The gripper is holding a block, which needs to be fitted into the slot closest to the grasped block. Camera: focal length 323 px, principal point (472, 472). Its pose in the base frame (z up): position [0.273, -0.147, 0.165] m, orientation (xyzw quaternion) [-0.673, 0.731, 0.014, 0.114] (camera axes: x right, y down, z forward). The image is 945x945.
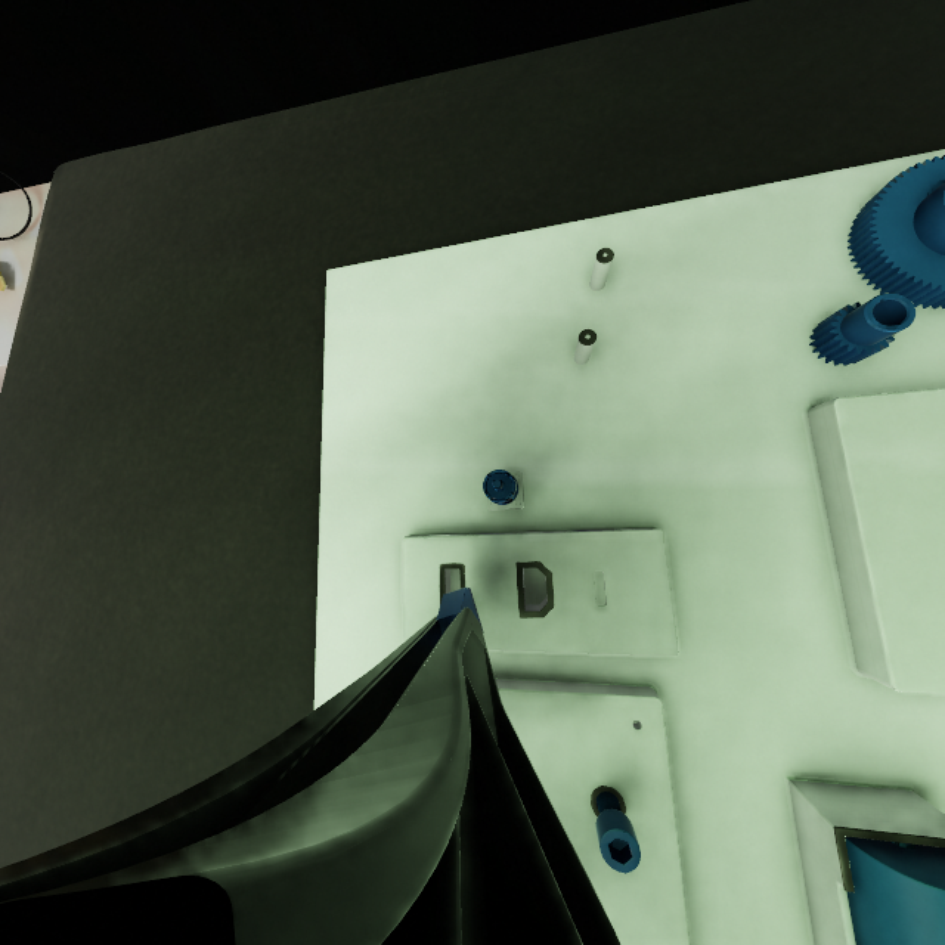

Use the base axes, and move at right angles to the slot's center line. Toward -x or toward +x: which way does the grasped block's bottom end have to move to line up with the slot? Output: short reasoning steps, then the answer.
Move to the right ≈ -10.2 mm, along [-0.07, -1.00, 0.00]
Move toward the bottom of the picture ≈ -5.5 mm, along [-1.00, 0.07, 0.00]
x: -10.2 × -0.07 + -5.5 × -1.0 = 6.2 mm
Answer: +x
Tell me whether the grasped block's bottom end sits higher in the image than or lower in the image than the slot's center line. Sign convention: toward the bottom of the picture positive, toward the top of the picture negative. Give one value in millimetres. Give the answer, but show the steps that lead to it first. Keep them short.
Leading end at (469, 612), slot at (452, 590)
Gap along the axis ≈ 11.8 mm
Pushed straight in, it lands at (474, 604)
Its miss has a component of 12.7 px toward the bottom of the picture
Scale that way ≈ 2.3 px/mm
Offset = 12.7 / 2.3 = 5.5 mm
Answer: 5.5
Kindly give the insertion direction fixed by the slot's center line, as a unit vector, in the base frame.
[0.00, 0.00, -1.00]
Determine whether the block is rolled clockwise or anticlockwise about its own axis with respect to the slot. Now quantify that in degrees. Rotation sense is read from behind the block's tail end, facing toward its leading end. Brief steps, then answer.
Across its leading end, its midline runs from (462, 589) to (476, 635)
Matched to the slot, that would run from (469, 588) to (470, 636)
So it's rolled about 17° anticlockwise
Answer: 17° anticlockwise
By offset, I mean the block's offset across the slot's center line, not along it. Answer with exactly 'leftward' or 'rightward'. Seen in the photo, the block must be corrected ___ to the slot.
leftward
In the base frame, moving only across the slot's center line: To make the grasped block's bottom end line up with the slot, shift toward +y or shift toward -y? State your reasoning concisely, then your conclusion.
Move to the right ≈ -10.2 mm, along [-0.07, -1.00, 0.00]
Move toward the bottom of the picture ≈ -5.5 mm, along [-1.00, 0.07, 0.00]
y: -10.2 × -1.0 + -5.5 × 0.07 = 9.8 mm
Answer: +y
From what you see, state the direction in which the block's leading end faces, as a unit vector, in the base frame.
[-0.04, -0.03, -1.00]
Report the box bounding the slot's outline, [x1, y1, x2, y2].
[444, 568, 461, 613]
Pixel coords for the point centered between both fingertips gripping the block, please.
(456, 619)
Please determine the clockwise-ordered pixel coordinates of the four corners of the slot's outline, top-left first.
(444, 569), (460, 568), (461, 613), (445, 613)
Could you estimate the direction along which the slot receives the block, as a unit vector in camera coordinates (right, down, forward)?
[0.19, 0.13, 0.97]
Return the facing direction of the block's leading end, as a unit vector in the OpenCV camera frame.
[0.22, 0.17, 0.96]
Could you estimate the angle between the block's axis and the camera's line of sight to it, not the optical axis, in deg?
19
